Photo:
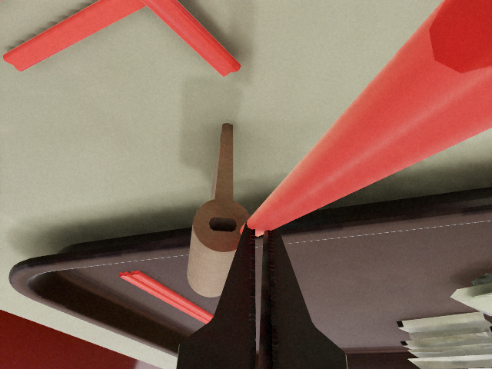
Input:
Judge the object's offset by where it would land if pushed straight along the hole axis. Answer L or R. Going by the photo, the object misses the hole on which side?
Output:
R
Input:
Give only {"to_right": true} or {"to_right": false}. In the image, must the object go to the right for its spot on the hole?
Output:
{"to_right": false}
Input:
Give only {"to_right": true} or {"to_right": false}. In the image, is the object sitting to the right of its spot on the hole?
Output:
{"to_right": true}
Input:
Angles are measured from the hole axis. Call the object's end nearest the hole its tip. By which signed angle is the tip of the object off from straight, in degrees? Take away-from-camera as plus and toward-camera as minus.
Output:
+21°
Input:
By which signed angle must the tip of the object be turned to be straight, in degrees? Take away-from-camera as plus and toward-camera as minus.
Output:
-21°
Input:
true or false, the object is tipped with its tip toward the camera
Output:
false
